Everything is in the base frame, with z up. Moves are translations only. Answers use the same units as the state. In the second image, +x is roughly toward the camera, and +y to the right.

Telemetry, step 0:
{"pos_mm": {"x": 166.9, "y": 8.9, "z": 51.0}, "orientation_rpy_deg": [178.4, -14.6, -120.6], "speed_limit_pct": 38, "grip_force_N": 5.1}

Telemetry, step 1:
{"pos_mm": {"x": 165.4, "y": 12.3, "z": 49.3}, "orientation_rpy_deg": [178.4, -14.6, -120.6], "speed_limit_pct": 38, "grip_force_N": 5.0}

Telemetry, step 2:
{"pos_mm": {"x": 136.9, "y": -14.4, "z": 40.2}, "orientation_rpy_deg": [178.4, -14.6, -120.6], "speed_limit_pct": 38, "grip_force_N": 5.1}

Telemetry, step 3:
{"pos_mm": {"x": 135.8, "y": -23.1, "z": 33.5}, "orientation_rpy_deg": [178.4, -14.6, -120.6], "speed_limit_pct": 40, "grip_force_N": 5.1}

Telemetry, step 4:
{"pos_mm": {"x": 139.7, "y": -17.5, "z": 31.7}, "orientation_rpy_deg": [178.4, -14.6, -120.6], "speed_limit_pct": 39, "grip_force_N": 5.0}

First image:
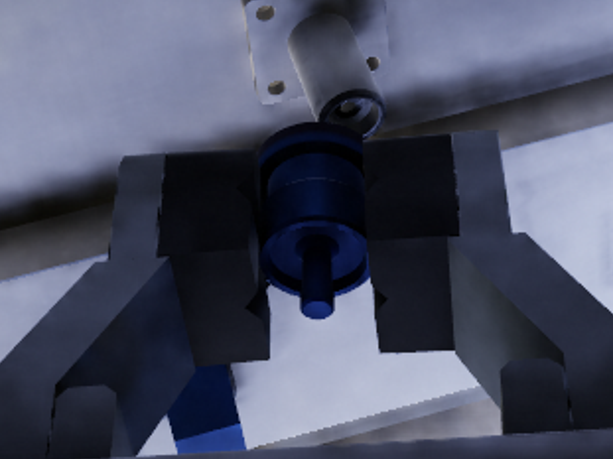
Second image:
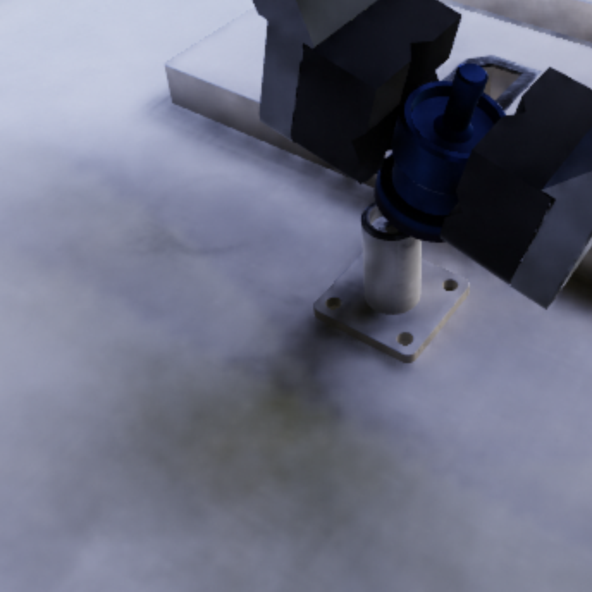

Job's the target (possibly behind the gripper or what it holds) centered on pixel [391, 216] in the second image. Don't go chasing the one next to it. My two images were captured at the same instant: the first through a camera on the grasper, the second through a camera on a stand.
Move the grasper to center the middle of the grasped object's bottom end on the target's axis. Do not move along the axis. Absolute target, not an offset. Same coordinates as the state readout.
{"x": 135.9, "y": -22.4, "z": 31.7}
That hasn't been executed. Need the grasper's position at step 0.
{"x": 166.9, "y": 8.9, "z": 51.0}
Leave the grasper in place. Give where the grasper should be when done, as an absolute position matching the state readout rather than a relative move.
{"x": 139.7, "y": -17.5, "z": 31.7}
